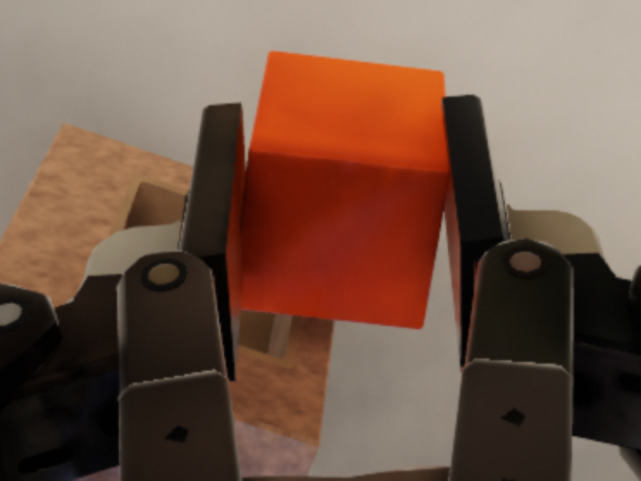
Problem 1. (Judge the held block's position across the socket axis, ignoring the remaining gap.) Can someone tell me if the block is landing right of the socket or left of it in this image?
It's landing right of it.

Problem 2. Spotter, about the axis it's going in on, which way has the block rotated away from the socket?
Counterclockwise

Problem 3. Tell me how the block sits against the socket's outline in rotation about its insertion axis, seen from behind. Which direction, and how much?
Counterclockwise, 2 degrees

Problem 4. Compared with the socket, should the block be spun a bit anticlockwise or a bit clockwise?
clockwise

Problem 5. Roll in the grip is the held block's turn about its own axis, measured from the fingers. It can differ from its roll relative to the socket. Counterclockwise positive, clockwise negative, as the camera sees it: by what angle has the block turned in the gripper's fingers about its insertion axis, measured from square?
-3°

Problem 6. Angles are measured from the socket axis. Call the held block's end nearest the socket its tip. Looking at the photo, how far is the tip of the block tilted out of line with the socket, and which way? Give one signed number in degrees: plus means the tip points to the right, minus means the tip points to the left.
12°

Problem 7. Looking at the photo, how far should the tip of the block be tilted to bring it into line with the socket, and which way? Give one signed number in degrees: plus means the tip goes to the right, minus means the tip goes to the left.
-12°

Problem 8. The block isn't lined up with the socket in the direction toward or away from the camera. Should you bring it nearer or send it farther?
Farther
